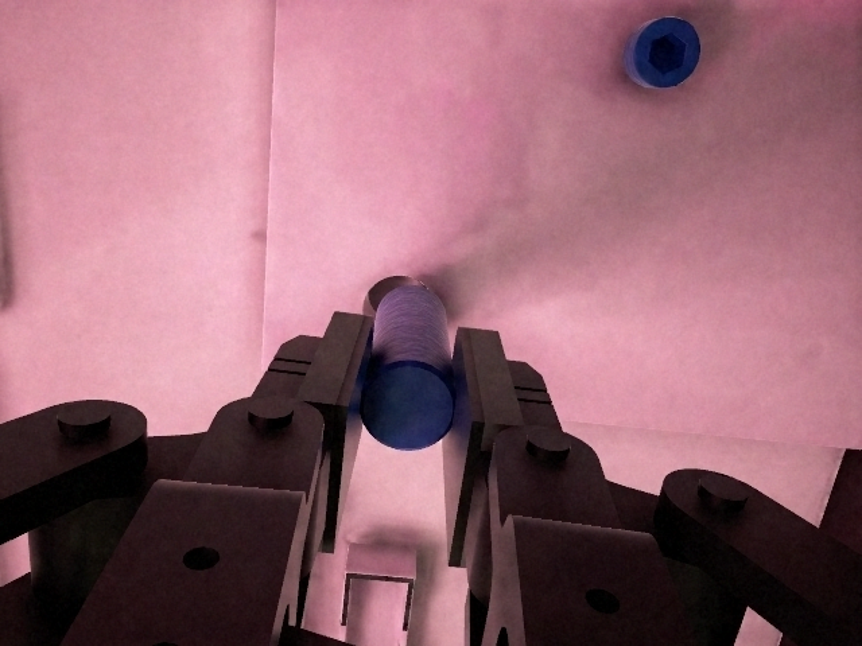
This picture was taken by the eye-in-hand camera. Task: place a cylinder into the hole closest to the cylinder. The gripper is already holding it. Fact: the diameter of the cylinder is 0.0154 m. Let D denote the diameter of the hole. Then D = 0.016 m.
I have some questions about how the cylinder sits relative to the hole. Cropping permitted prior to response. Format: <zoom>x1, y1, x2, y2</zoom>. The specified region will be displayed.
<zoom>300, 250, 530, 480</zoom>
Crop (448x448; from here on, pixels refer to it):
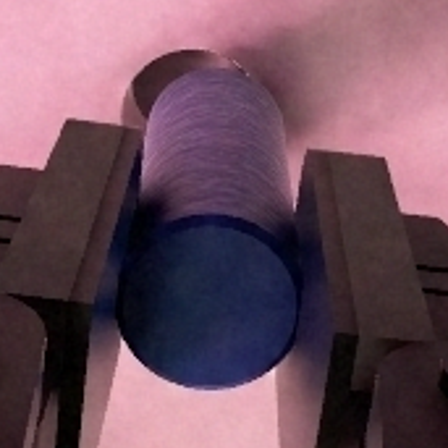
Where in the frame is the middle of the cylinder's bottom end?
(215,131)
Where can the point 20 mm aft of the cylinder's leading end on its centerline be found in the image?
(213,189)
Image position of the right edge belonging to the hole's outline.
(262,122)
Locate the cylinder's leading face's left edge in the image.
(147,127)
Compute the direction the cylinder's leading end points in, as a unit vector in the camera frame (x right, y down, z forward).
[-0.02, -0.29, 0.96]
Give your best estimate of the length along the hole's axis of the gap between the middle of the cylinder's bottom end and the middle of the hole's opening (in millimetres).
3.7
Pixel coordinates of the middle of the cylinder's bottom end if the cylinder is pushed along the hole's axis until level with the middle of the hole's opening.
(216,121)
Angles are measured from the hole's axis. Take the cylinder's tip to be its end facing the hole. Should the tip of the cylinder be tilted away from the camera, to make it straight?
No
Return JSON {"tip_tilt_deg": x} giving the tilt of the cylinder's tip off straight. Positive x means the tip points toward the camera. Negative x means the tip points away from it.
{"tip_tilt_deg": -2}
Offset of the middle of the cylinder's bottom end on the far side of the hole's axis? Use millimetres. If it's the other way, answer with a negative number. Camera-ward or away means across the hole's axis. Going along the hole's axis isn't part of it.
0.3
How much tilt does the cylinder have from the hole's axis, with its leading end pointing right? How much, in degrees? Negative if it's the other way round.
0
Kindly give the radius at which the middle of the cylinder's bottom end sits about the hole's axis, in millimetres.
2.8
